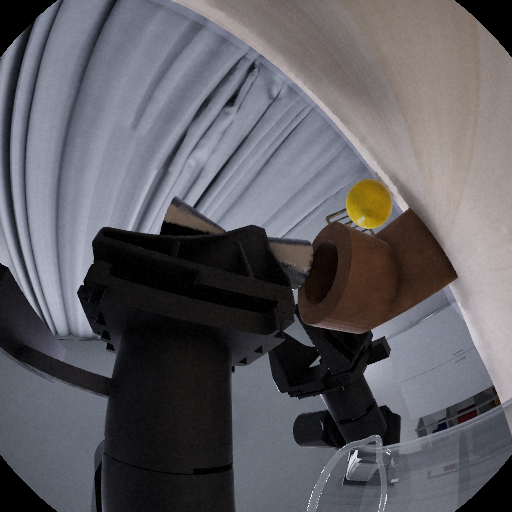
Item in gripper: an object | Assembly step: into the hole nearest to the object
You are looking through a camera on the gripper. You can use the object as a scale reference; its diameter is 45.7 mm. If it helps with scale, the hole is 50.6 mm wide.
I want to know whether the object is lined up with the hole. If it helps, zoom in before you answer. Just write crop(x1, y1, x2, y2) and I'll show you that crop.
crop(120, 150, 390, 420)
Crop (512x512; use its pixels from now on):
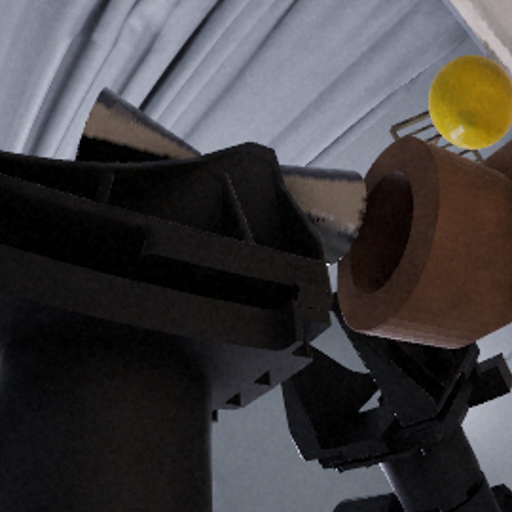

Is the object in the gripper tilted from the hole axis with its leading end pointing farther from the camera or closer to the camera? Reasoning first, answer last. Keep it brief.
If it were straight, the object would be seen about 71° from end-on
It's seen about 62° from end-on
Its back end leans 71 - 62 = 9° closer to the camera, so its leading end points farther from the camera
Answer: farther

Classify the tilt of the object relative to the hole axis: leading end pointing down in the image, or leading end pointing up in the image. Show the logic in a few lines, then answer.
Leading end at [337, 217]
50 mm back along its center line: [236, 182]
If it were straight, that would be at [232, 186]
The difference has a component of 5.1 px up in the image
At about 2.34 px/mm, that's 5.1 / 2.34 = 2.2 mm
Its back end leans asin(2.2 / 50) = 3° that way, so its leading end points down in the image
Answer: down

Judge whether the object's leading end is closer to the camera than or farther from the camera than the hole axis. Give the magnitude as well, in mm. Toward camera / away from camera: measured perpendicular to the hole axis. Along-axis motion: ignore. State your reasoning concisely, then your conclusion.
Leading end at [337, 217], hole at [378, 232]
Gap along the axis ≈ 8.2 mm
Pushed straight in, it lands at [353, 222]
Its miss has a component of 26.4 px farther from the camera
Scale that way ≈ 0.9 px/mm
Offset = 26.4 / 0.9 = 29.3 mm
Answer: farther, 29.3 mm
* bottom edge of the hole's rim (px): [360, 292]
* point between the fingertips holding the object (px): [245, 170]
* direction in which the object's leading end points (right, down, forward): [0.91, 0.31, 0.29]
